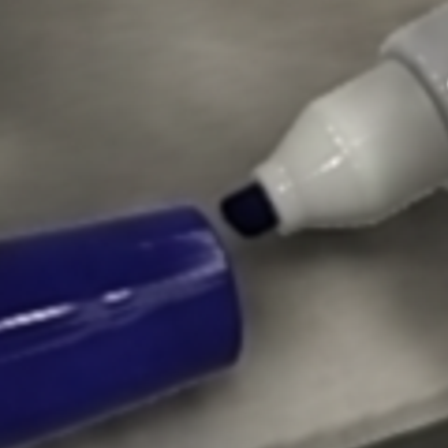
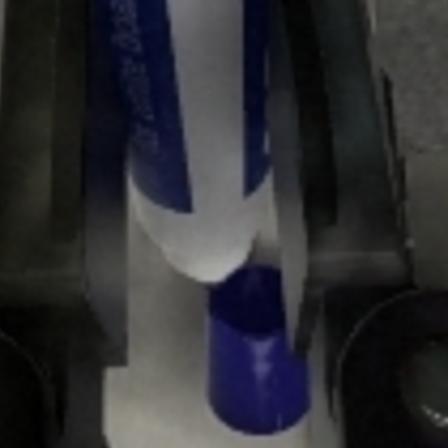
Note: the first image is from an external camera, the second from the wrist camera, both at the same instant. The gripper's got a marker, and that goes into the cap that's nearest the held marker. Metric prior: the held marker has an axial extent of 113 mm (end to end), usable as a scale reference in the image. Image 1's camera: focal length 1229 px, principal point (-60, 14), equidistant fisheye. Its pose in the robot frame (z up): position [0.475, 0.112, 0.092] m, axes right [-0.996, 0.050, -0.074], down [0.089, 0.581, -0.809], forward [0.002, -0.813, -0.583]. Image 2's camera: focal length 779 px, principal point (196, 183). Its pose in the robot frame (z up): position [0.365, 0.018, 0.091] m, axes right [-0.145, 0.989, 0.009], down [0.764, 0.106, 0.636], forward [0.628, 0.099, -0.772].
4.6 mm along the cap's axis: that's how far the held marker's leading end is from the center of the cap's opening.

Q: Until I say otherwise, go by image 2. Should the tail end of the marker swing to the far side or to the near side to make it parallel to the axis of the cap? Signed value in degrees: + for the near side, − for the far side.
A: -17.7
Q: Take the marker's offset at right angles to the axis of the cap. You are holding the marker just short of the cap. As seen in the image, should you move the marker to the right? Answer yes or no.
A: Yes
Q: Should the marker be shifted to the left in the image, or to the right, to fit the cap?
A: It should be shifted to the right.
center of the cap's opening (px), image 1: (206, 286)
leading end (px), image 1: (223, 221)
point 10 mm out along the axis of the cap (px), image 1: (305, 255)
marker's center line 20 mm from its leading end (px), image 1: (405, 123)
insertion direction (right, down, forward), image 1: [-0.96, 0.21, -0.17]
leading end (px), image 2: (213, 282)
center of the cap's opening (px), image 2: (256, 299)
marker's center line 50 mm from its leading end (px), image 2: (192, 60)
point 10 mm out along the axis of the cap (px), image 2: (255, 253)
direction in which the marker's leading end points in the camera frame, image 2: [0.06, 0.54, 0.84]
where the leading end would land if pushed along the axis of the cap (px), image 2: (214, 302)
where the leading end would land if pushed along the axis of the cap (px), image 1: (178, 234)
